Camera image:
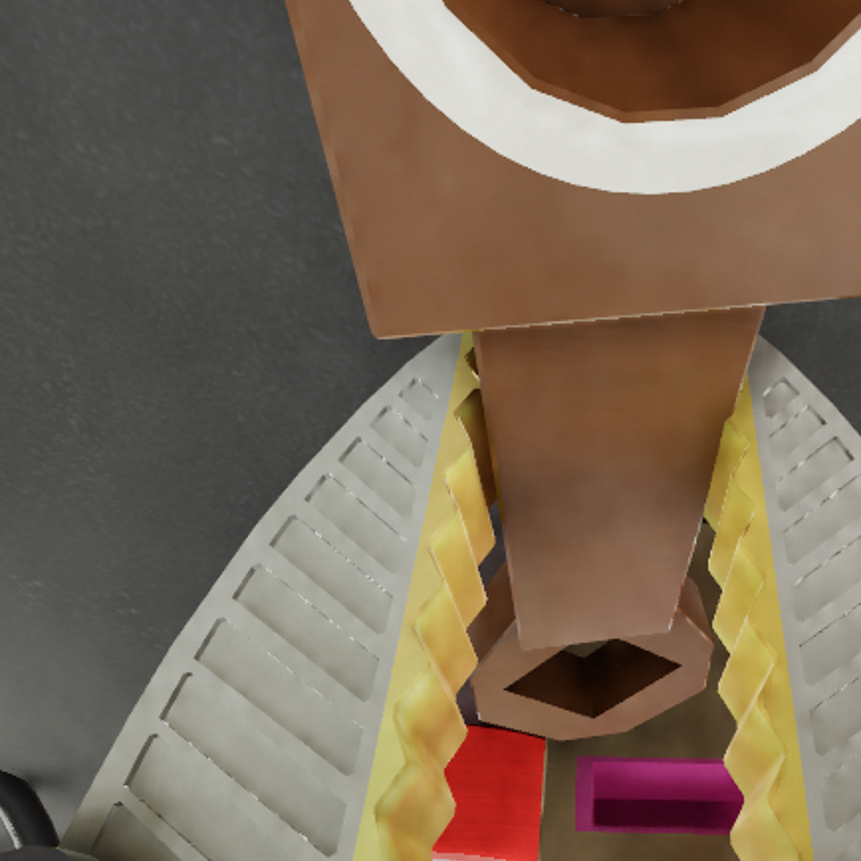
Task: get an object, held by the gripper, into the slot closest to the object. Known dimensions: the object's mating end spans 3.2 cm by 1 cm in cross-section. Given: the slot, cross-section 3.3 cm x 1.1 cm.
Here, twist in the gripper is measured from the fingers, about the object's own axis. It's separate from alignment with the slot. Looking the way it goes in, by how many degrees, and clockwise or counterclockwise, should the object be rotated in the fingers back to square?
It should be rotated 10° clockwise back to square.

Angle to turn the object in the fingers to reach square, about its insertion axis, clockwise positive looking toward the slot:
+10°

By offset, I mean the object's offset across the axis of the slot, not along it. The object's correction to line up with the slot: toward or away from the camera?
Toward

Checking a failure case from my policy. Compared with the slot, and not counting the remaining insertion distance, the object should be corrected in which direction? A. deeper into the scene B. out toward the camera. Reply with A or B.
B

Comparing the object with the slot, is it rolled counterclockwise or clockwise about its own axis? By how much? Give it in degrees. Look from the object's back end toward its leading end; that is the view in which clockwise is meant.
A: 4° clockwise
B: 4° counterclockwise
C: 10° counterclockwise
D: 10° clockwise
C

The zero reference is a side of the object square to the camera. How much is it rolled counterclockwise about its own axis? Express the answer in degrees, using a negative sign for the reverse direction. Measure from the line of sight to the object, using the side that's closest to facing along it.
+8

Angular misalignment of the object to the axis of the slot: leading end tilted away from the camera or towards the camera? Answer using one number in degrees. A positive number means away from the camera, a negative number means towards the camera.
0

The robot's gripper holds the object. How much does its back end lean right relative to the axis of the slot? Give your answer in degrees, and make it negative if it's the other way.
0

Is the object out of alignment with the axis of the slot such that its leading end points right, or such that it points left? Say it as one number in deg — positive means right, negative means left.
0

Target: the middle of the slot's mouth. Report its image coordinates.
[688, 794]

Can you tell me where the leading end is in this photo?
[589, 706]

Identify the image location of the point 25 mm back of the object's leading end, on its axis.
[588, 616]

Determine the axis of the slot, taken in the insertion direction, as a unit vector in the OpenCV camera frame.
[0.01, 0.69, 0.73]

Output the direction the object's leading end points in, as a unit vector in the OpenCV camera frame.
[0.00, 0.68, 0.73]

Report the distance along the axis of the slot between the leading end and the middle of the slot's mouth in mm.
22.5 mm

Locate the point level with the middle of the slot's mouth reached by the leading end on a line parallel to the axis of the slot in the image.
[589, 767]
